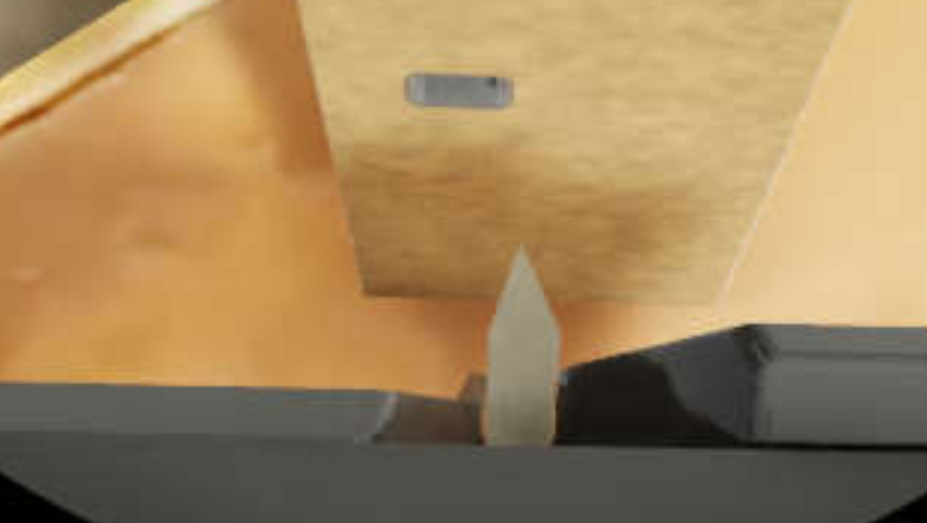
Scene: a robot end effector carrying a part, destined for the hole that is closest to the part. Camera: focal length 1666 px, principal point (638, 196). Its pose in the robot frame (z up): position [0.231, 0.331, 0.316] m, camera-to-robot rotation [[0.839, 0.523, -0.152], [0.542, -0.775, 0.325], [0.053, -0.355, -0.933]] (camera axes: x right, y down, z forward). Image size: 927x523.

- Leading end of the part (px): (521, 243)
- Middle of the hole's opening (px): (459, 91)
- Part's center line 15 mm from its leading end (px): (517, 415)
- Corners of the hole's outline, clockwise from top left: (410, 74), (506, 78), (506, 107), (413, 104)
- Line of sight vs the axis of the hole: 66°
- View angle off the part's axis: 71°
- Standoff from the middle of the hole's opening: 13 mm
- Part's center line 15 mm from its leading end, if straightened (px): (516, 415)
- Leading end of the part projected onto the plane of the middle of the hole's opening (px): (526, 108)
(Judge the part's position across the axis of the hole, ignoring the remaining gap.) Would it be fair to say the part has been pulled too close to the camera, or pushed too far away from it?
pushed
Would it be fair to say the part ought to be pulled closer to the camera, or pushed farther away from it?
pulled
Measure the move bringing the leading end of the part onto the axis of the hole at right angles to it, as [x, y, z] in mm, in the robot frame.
[-4.8, -3.1, 3.2]
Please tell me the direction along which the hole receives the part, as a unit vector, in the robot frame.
[-0.54, 0.84, 0.00]
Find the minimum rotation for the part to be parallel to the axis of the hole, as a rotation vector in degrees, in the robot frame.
[0, 0, 0]
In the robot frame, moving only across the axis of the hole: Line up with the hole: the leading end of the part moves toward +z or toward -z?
+z
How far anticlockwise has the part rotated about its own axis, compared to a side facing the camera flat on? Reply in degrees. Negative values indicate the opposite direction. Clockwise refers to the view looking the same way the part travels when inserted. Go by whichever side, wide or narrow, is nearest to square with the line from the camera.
2
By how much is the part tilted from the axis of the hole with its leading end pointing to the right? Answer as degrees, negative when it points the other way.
0
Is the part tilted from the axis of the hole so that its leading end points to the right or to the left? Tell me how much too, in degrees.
0°
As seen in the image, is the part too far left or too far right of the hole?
Too far right
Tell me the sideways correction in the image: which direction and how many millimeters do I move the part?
Left, 6 mm
